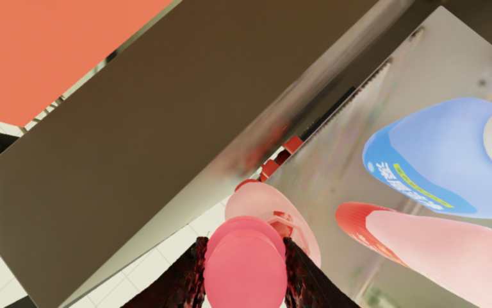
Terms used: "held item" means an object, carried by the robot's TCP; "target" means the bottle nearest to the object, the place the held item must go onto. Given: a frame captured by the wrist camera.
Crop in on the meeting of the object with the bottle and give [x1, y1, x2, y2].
[130, 78, 360, 308]
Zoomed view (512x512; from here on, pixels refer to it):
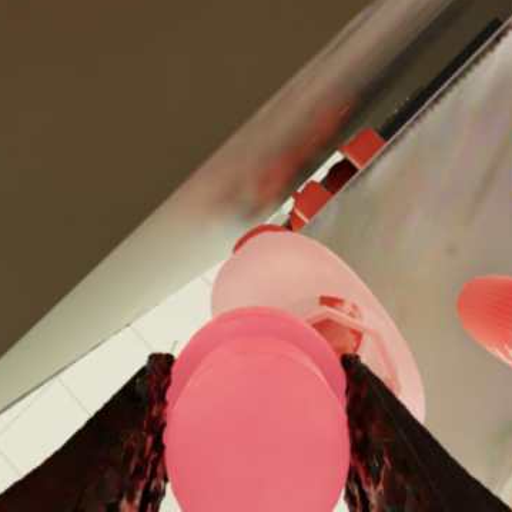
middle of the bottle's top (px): (328, 385)
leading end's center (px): (257, 398)
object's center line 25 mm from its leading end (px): (257, 445)
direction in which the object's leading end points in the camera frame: [-0.01, 0.20, 0.98]
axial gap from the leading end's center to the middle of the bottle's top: 2.4 mm
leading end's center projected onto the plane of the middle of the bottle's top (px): (257, 394)
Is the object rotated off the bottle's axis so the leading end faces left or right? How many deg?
left, 1.5°
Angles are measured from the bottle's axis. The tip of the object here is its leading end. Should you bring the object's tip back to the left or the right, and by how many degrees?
The right, 1.5°
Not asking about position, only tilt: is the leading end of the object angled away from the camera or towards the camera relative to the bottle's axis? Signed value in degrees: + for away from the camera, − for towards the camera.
3.3
